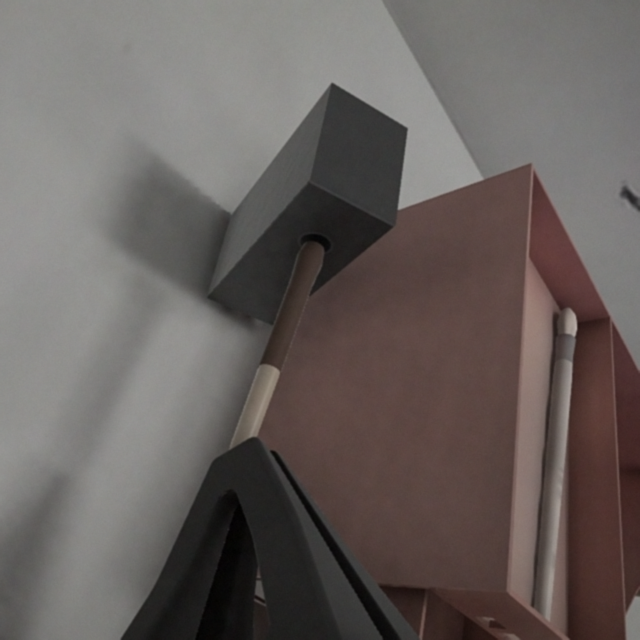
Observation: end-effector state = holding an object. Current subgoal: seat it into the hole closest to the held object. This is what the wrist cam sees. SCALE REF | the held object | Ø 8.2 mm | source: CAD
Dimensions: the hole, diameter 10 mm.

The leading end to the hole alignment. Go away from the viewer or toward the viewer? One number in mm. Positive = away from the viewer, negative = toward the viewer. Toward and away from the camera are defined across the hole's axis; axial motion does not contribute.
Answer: 3.2

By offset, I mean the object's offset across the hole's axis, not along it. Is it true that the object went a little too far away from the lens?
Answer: No

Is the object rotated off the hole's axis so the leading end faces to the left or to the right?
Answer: right

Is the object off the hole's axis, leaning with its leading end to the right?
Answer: yes

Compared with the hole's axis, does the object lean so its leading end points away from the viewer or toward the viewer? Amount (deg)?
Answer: away, 2°

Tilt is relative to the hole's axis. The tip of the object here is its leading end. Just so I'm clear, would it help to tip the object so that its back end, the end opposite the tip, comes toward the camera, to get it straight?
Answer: No

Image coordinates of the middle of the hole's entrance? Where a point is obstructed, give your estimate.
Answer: (315, 243)

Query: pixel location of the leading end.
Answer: (314, 248)

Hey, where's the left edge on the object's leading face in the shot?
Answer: (303, 244)

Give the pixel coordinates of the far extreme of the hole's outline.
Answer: (313, 252)

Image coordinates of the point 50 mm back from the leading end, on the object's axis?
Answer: (264, 384)

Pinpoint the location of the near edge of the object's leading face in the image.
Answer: (315, 241)

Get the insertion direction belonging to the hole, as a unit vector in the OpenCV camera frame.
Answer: [0.16, -0.85, 0.50]

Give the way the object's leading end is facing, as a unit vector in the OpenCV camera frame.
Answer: [0.27, -0.80, 0.53]

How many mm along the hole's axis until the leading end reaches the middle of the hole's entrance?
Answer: 4.3 mm

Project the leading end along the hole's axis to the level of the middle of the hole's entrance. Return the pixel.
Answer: (316, 237)
